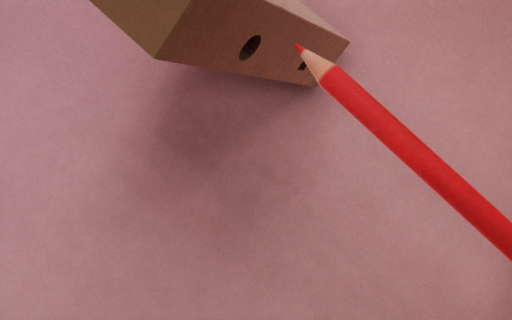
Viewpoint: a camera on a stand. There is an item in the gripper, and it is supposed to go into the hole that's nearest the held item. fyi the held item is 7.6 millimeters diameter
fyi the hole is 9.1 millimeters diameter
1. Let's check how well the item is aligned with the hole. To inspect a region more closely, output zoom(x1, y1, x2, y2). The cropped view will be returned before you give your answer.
zoom(200, 0, 380, 180)
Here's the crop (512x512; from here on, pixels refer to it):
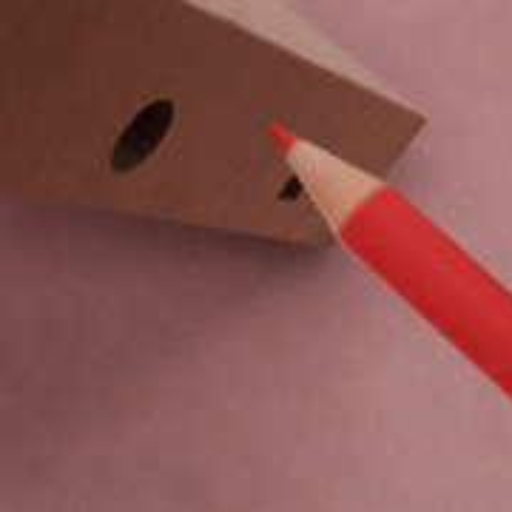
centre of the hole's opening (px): [142, 136]
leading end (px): [269, 126]
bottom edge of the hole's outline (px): [114, 172]
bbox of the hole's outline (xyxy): [111, 99, 173, 172]
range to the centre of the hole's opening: 17.2 cm
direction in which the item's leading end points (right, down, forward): [-0.69, -0.69, 0.22]

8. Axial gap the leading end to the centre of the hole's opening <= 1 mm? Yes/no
no
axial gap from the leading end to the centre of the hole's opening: 10 mm
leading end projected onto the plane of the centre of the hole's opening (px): [200, 69]
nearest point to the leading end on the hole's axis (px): [211, 194]
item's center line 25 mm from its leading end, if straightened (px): [459, 280]

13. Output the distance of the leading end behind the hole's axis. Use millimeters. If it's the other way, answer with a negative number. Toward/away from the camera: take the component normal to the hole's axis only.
1

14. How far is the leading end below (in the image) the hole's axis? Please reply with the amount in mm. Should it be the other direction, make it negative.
-9

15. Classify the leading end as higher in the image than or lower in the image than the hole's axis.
higher

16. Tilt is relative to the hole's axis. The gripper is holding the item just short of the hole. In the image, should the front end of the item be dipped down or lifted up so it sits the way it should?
down

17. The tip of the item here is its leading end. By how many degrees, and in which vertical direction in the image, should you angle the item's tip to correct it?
3° down

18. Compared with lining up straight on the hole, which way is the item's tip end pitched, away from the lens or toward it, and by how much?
Toward the lens, 3°

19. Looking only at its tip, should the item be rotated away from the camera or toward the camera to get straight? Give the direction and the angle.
Away from the camera, 3°
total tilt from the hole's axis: 4°
